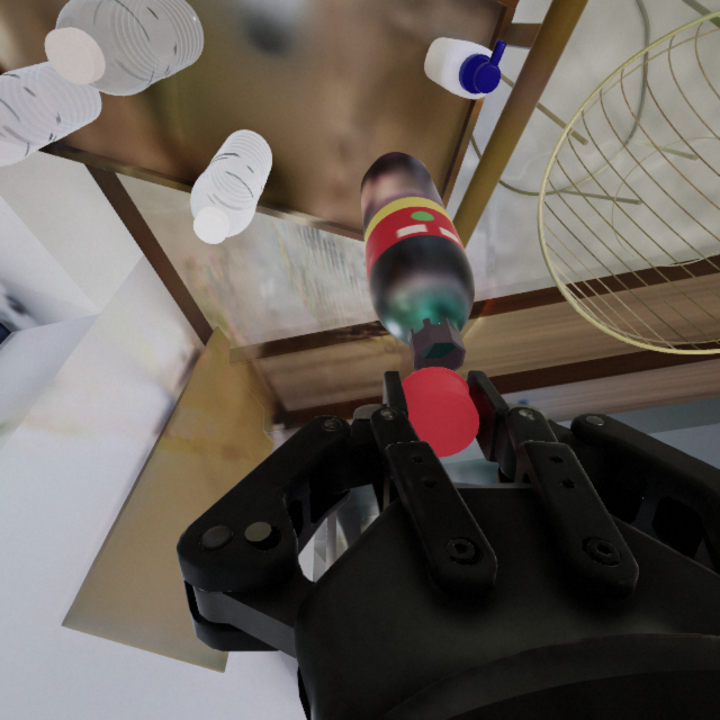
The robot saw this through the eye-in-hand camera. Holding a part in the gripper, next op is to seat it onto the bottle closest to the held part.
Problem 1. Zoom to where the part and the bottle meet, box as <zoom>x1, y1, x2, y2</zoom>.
<zoom>310, 270, 510, 470</zoom>
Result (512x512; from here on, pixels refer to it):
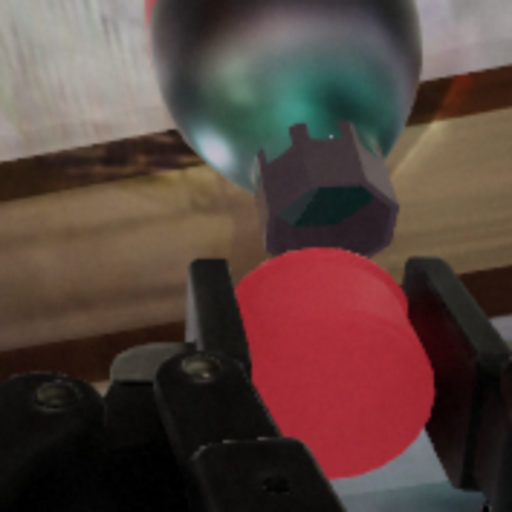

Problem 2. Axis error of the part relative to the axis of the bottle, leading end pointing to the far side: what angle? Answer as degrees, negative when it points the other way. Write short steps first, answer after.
If it were straight, the part would be seen about 51° from end-on
It's seen about 31° from end-on
Its back end leans 51 - 31 = 20° to the near side, so its leading end points to the far side
So: +20

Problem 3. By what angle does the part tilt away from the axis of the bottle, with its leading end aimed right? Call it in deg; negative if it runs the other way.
-4
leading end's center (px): (313, 334)
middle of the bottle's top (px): (330, 229)
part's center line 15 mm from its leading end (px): (329, 381)
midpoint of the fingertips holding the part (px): (312, 307)
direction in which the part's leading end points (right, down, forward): [0.01, -0.39, 0.92]
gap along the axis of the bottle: 25.6 mm
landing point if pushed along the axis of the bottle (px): (289, 230)
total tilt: 21 degrees
